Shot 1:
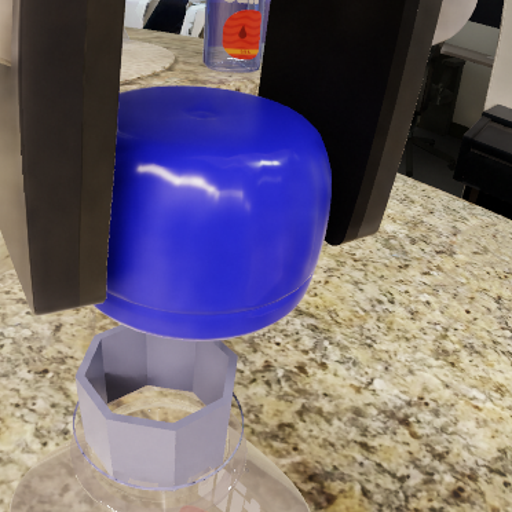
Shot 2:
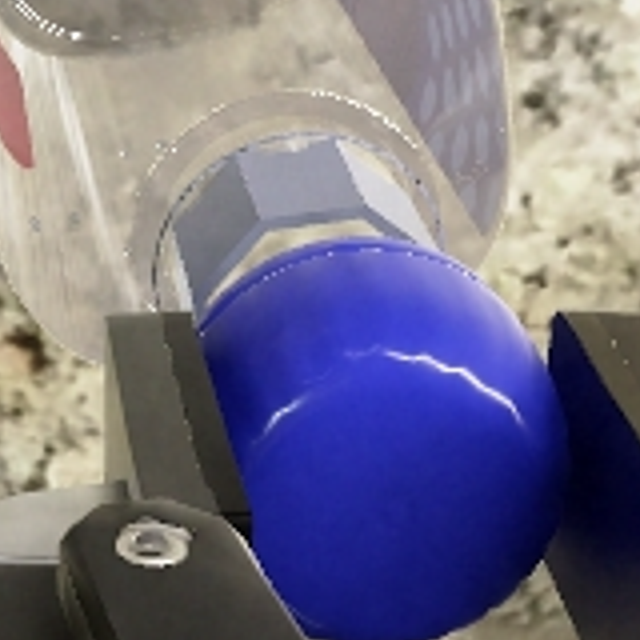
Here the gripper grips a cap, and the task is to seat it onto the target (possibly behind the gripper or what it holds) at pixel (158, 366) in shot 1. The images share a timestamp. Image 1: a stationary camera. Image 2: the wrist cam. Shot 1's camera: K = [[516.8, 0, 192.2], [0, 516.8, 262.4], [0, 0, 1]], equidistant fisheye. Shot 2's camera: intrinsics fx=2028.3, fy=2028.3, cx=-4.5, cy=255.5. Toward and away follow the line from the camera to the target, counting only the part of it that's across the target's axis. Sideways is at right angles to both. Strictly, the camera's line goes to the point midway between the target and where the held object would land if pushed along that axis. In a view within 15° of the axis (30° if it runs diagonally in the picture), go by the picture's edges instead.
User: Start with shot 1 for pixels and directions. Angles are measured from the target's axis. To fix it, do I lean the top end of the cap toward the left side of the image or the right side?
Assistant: Left side

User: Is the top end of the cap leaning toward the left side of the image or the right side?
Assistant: Right side

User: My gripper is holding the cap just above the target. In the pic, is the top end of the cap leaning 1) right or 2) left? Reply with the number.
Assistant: 1

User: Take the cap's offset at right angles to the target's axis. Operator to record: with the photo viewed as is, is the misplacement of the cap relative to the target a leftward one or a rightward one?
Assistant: Rightward

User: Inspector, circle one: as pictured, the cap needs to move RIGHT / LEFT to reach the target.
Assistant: Left

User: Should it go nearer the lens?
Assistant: No

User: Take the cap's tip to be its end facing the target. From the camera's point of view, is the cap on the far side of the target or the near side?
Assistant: The near side
